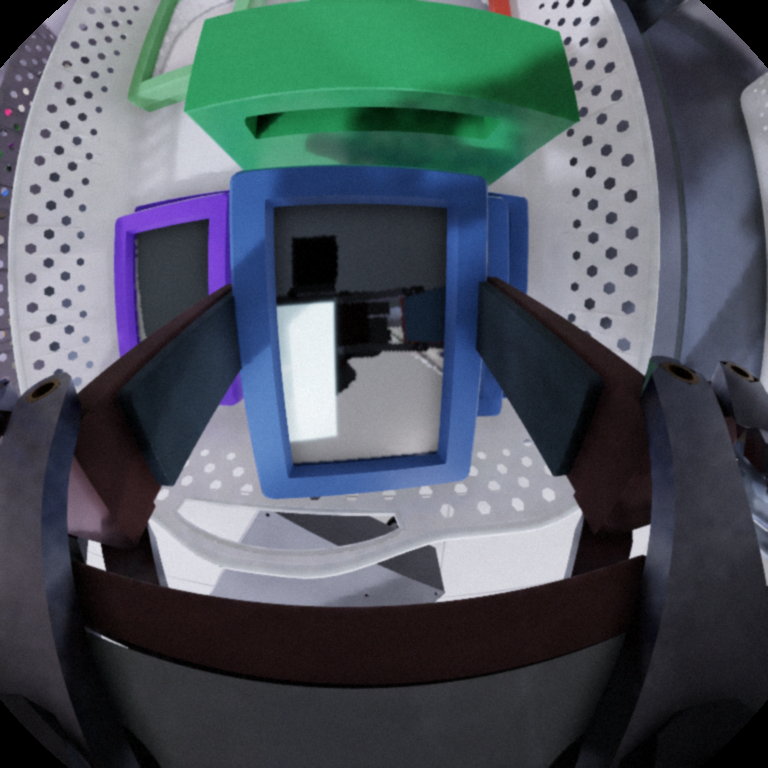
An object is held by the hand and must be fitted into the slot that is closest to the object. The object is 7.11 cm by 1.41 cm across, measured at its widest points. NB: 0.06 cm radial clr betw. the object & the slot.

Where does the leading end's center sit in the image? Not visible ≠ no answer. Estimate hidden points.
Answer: (361, 168)
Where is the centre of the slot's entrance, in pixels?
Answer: (373, 119)
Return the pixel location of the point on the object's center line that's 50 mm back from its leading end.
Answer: (363, 342)
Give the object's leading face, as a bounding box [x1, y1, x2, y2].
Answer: [228, 169, 489, 183]
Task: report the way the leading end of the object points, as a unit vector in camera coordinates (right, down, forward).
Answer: [0.00, -0.94, -0.33]
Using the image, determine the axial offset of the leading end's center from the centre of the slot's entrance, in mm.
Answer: 16.4 mm
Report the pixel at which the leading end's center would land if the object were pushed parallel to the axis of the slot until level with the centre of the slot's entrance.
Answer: (361, 119)
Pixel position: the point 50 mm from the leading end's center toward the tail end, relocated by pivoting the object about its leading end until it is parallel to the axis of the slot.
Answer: (363, 344)
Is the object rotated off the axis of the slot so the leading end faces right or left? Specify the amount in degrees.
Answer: 0 degrees
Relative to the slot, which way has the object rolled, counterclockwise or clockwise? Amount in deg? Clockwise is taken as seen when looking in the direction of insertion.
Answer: clockwise, 6 degrees
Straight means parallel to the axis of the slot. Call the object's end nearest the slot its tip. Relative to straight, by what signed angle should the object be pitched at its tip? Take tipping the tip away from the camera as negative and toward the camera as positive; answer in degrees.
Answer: -4°
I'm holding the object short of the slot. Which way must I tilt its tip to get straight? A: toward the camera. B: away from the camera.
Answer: B
